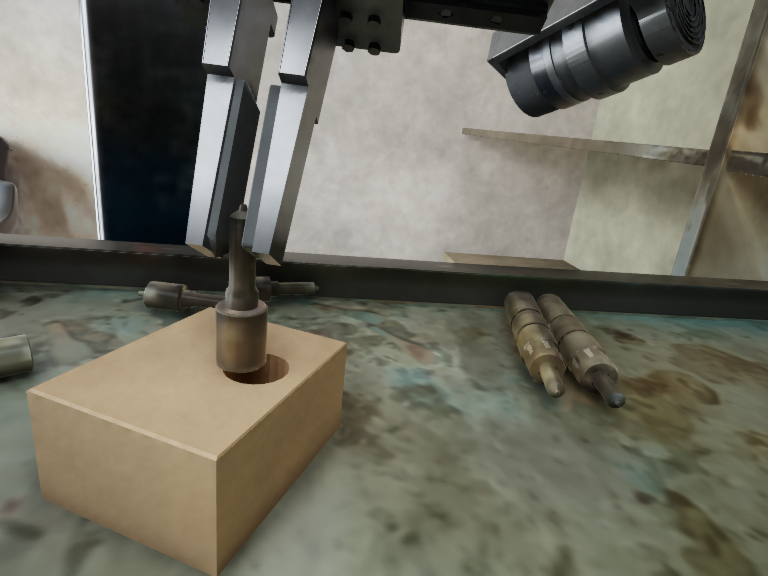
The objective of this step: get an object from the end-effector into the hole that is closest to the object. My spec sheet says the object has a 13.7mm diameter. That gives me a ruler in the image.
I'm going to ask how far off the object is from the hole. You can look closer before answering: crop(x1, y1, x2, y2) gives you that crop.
crop(80, 200, 360, 480)
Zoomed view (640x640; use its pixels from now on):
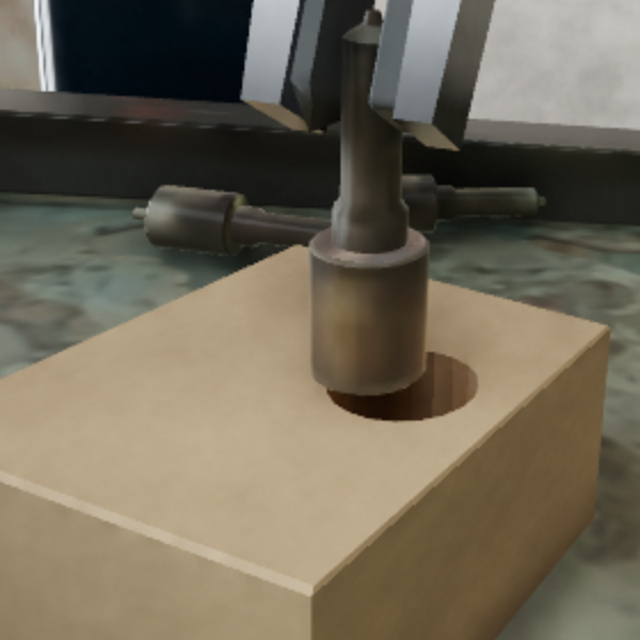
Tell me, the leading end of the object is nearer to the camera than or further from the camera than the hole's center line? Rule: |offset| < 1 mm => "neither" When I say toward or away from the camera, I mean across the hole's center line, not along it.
Further
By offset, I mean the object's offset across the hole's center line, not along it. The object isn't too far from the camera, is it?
Yes, it is.
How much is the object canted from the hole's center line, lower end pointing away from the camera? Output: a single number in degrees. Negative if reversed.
1
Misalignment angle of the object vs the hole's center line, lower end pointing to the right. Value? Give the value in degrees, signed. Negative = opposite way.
0
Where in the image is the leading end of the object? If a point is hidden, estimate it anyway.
(368, 369)
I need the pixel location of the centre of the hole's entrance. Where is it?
(404, 383)
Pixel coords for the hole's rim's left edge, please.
(326, 385)
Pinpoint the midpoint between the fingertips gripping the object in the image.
(359, 117)
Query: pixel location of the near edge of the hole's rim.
(404, 421)
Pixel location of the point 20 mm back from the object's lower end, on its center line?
(370, 219)
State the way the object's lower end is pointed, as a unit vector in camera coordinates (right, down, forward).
[-0.11, 0.94, 0.33]
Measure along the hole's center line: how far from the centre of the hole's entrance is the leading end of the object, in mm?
0 mm
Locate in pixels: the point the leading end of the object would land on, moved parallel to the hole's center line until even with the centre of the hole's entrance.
(368, 371)
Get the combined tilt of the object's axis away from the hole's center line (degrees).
1
